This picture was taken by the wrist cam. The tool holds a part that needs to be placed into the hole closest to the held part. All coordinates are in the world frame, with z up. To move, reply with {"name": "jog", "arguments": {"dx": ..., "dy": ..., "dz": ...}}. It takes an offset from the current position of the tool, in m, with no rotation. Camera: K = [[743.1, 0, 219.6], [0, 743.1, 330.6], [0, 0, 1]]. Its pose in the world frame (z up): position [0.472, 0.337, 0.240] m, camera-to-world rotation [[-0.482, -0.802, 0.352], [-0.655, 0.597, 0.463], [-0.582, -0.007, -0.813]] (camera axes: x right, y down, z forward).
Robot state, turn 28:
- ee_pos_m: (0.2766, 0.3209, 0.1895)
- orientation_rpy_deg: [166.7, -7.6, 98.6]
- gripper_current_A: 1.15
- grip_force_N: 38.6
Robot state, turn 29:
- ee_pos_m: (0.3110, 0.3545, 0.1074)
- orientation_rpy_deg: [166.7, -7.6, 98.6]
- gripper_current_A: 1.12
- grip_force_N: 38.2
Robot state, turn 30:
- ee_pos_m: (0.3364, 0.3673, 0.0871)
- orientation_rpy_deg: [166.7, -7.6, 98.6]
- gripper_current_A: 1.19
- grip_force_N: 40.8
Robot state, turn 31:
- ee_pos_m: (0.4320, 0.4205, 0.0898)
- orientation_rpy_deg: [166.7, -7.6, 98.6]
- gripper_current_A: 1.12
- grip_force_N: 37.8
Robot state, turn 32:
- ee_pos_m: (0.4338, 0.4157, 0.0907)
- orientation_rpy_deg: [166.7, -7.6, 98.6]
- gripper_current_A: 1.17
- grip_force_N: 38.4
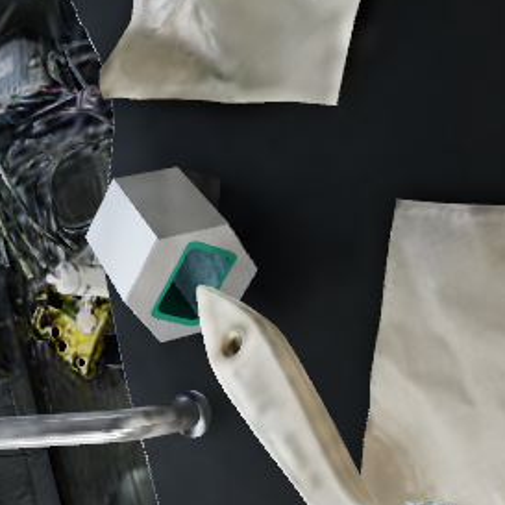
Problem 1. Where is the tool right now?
(0.4338, 0.4157, 0.0907)
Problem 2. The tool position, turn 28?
(0.2766, 0.3209, 0.1895)
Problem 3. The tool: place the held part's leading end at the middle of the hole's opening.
{"name": "jog", "arguments": {"dx": 0.0090, "dy": 0.0074, "dz": -0.0060}}
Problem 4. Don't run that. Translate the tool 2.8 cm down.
{"name": "jog", "arguments": {"dx": 0.0000, "dy": 0.0000, "dz": -0.0280}}
